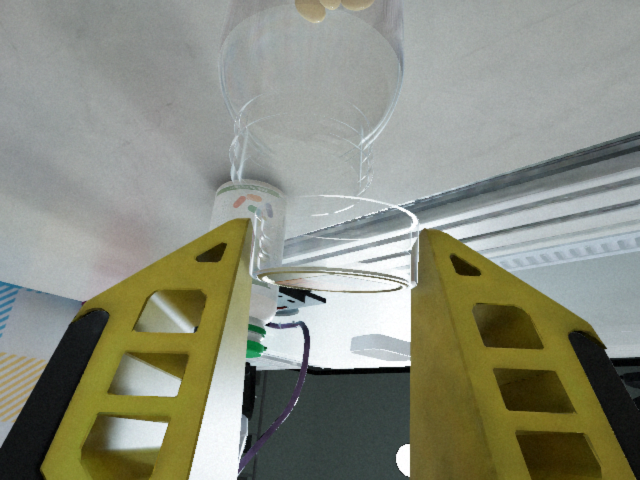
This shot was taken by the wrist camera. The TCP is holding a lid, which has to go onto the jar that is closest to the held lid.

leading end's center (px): (336, 221)
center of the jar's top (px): (299, 184)
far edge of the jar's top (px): (299, 216)
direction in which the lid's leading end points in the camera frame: [0.07, -0.97, 0.22]
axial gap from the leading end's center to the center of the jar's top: 7.9 mm
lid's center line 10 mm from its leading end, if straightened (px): (333, 260)
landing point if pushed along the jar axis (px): (337, 192)
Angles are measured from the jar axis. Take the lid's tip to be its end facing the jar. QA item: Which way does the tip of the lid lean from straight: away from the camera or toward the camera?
The tip leans 11° toward the camera.
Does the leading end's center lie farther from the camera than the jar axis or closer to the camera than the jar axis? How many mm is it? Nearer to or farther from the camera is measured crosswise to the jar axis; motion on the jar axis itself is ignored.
2.1 mm farther
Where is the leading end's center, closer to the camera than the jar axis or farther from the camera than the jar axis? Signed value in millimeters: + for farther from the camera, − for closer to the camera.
2.1
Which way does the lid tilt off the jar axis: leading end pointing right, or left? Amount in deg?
1° left
